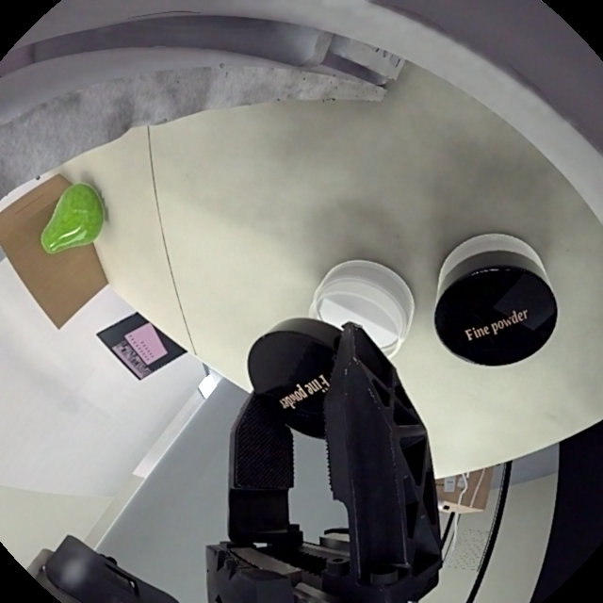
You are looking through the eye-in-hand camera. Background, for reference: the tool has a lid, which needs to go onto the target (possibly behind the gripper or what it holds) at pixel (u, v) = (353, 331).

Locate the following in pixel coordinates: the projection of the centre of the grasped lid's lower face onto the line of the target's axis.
(325,386)
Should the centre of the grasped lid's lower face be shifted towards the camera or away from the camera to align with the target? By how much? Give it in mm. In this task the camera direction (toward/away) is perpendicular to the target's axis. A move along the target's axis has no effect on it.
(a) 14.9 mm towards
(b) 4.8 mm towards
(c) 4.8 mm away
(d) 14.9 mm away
c
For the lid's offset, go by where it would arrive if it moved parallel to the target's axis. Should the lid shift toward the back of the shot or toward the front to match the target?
Toward the back
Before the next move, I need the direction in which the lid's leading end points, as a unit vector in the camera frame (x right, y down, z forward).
[0.48, -0.37, 0.79]
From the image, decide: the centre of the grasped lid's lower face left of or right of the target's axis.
left
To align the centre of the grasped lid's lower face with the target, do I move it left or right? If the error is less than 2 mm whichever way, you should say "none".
right
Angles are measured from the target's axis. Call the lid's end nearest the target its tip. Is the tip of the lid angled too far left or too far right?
Too far right
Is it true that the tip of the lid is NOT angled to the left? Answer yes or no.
yes
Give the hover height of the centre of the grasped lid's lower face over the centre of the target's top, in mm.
33.0 mm
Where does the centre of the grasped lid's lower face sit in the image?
(316,376)
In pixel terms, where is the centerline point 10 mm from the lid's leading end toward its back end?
(304,391)
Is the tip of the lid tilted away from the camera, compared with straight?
Yes
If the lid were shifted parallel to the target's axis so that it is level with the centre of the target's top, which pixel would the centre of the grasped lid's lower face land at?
(346,320)
